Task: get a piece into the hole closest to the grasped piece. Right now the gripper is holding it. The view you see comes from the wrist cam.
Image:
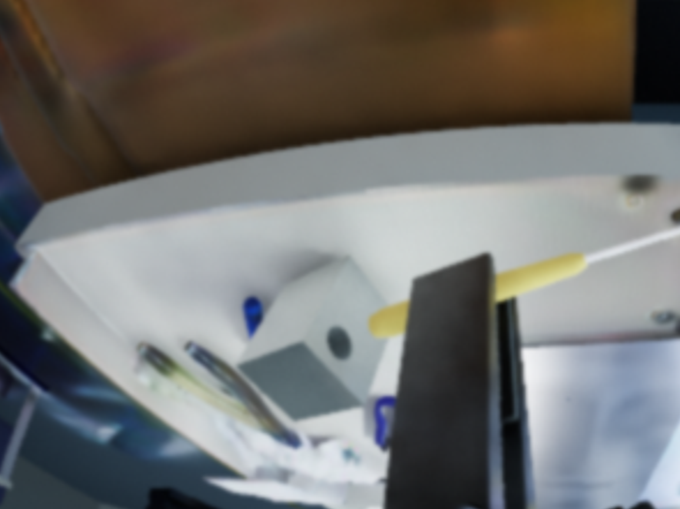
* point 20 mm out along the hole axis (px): (376, 330)

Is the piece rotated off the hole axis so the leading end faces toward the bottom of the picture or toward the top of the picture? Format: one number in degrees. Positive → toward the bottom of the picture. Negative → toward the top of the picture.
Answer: -1
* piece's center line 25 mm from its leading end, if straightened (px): (424, 309)
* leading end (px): (371, 327)
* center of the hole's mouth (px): (339, 343)
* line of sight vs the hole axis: 49°
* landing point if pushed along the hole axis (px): (333, 340)
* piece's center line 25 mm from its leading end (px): (426, 309)
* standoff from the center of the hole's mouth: 20 mm

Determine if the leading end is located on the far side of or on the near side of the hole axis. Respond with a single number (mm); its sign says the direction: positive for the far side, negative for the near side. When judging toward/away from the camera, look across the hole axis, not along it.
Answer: -3

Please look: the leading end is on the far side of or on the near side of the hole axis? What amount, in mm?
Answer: 3 mm to the near side
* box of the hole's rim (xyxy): [327, 326, 351, 360]

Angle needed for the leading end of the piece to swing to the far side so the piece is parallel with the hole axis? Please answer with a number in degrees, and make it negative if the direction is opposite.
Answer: 4

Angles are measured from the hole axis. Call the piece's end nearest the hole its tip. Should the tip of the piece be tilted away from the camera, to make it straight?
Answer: Yes
